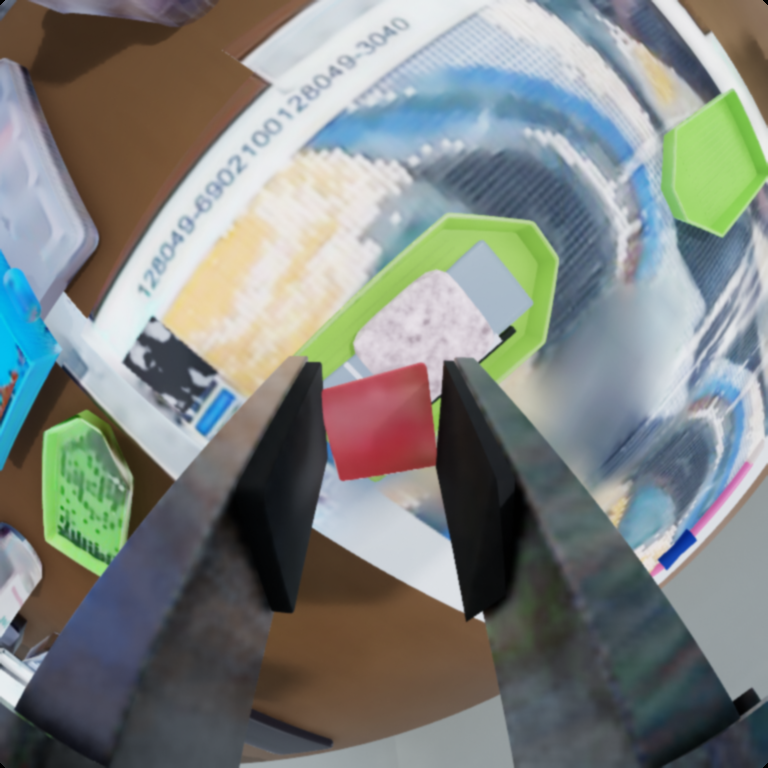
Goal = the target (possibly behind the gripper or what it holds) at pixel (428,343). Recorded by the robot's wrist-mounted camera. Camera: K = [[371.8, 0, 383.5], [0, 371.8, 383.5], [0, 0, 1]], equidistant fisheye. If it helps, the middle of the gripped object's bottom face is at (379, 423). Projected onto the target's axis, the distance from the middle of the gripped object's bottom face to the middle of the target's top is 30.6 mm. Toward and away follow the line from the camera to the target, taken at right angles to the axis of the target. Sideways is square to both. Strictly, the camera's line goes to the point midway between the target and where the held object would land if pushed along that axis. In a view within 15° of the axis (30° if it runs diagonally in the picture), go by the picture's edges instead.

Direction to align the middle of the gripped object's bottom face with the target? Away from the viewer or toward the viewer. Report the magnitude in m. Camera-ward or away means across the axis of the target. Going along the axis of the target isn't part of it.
toward, 0.0021 m
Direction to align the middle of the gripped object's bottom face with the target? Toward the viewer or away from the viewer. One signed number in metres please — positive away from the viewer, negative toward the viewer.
-0.0021
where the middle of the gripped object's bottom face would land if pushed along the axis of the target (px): (371, 379)
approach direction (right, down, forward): [-0.09, -0.32, 0.94]
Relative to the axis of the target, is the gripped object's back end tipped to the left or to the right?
left
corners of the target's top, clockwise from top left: (351, 345), (440, 268), (498, 342), (415, 413)
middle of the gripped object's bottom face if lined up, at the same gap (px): (457, 376)
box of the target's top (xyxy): [351, 268, 498, 413]
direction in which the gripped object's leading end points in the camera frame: [-0.01, -0.39, 0.92]
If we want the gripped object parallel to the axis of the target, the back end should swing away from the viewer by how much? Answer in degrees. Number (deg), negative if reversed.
-2
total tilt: 6 degrees
